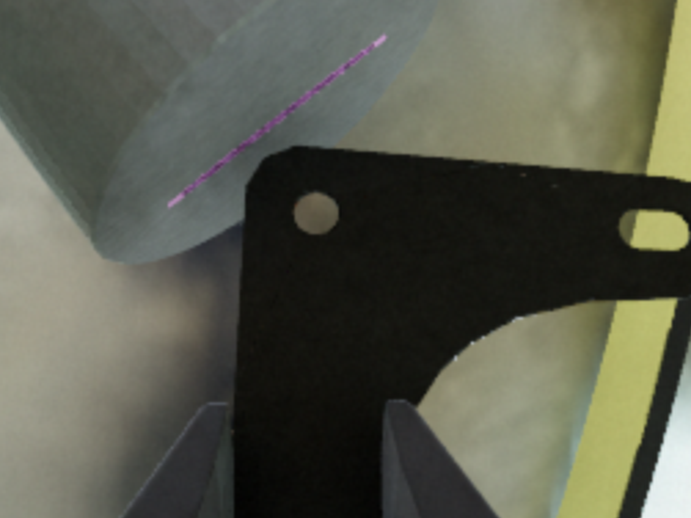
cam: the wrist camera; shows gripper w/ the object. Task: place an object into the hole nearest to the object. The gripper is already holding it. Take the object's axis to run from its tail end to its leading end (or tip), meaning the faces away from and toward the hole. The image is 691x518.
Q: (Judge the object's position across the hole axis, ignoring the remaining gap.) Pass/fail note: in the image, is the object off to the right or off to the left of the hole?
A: Off to the left
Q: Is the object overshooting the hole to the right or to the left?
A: left
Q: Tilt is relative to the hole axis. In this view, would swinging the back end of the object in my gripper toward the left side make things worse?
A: No
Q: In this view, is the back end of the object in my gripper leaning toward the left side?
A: No
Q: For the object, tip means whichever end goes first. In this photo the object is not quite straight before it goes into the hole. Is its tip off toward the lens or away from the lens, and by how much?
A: Away from the lens, 1.9°
